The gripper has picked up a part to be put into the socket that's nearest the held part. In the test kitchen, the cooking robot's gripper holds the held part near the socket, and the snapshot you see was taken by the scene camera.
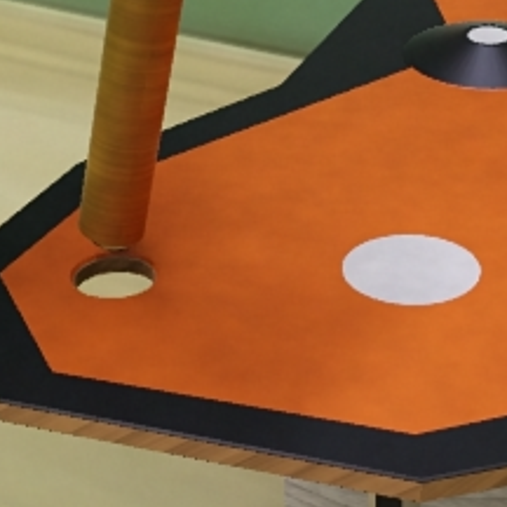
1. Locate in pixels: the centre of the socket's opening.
(114, 274)
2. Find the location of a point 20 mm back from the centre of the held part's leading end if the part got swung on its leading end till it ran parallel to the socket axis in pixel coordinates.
(99, 85)
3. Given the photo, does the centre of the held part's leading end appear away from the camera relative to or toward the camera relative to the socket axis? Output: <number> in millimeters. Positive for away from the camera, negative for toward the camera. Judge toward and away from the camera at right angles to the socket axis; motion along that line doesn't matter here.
2
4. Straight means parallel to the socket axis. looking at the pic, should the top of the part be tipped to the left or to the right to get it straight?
left
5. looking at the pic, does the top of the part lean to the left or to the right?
right
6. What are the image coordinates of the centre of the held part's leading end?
(109, 237)
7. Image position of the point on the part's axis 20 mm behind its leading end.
(131, 94)
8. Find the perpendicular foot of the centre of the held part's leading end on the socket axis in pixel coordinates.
(112, 247)
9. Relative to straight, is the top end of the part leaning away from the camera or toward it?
It leans 6 degrees toward the camera.
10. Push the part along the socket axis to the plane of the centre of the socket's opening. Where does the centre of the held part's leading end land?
(111, 264)
